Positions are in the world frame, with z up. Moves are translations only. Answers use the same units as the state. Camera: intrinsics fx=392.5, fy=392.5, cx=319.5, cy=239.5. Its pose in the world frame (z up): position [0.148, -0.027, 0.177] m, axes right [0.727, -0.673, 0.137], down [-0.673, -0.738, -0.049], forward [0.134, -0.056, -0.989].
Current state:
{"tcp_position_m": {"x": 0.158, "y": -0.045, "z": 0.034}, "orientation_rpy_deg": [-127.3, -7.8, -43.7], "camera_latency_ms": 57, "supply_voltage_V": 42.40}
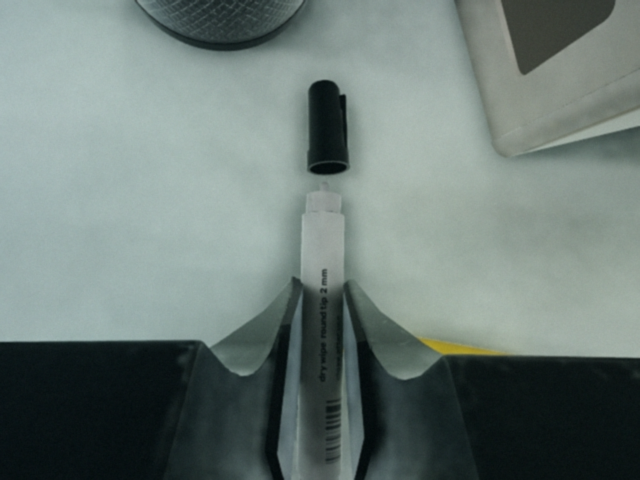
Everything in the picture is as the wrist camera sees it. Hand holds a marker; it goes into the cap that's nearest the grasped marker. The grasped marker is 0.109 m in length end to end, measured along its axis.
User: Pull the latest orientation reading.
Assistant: [-127.3, -7.8, -43.7]
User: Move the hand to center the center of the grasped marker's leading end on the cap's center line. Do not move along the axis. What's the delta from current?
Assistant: {"x": 0.001, "y": -0.001, "z": 0.000}
